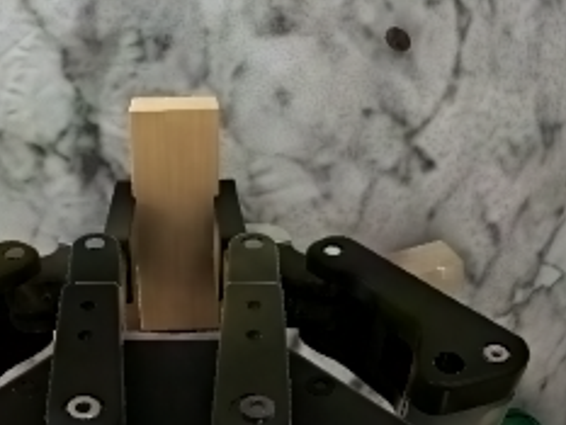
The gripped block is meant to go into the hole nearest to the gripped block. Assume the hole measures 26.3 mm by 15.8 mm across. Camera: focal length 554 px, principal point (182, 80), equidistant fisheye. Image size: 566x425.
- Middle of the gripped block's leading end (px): (179, 317)
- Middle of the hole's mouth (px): (177, 345)
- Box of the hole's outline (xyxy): [135, 331, 218, 360]
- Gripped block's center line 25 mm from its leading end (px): (177, 255)
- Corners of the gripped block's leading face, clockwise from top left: (143, 305), (215, 304), (218, 329), (141, 331)
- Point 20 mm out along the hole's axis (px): (179, 294)
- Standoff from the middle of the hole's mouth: 5.5 mm
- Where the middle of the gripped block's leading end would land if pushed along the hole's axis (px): (179, 330)

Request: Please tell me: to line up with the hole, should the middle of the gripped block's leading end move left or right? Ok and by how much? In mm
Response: Left, 0.3 mm

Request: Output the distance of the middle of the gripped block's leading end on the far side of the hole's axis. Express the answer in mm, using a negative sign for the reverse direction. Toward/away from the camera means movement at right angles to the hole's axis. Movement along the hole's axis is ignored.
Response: 9.2

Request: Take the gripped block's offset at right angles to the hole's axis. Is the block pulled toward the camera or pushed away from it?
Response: pushed

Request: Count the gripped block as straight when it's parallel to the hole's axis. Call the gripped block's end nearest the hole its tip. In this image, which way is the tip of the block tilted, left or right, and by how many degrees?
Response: Right, 3 degrees

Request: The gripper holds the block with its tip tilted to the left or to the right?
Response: The tip is tilted to the right.

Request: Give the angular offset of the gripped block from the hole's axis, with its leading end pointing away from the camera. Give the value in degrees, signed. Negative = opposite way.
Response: 5

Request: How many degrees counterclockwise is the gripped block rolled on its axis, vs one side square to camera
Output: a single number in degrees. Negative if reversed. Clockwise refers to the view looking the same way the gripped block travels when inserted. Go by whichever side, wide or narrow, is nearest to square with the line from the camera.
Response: 0

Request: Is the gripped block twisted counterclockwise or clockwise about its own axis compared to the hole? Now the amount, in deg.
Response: Counterclockwise, 1°
